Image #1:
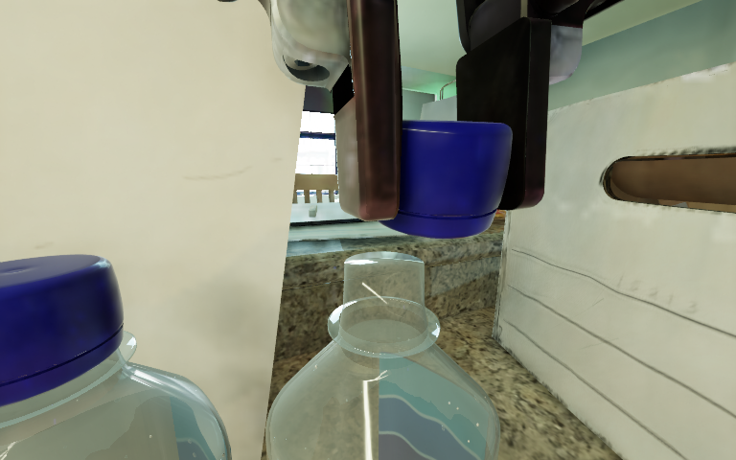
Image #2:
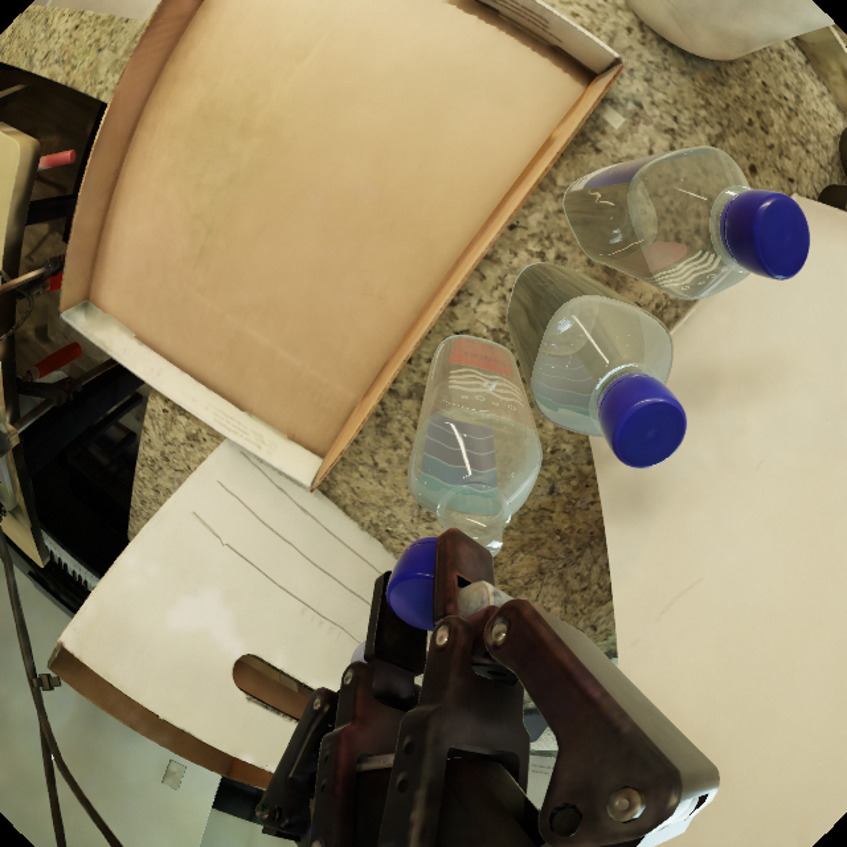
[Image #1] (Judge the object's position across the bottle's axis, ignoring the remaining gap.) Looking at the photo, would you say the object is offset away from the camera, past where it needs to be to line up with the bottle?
No
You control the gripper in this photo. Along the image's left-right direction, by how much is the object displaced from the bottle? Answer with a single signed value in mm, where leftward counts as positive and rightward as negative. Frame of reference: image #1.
-11.4 mm
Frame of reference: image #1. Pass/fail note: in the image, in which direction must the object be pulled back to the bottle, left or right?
Left
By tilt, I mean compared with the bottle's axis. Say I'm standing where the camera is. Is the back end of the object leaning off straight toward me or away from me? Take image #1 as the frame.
Toward
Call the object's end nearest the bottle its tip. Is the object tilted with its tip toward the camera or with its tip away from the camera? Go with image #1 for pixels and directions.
It's tilted 11.4° with its tip away from the camera.
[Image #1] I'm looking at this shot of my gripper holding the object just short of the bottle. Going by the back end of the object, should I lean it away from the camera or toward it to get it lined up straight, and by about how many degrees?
Away from the camera, 11.4°
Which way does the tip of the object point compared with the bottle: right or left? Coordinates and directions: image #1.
Left
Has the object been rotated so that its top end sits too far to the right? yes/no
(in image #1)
yes
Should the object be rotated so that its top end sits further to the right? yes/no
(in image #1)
no
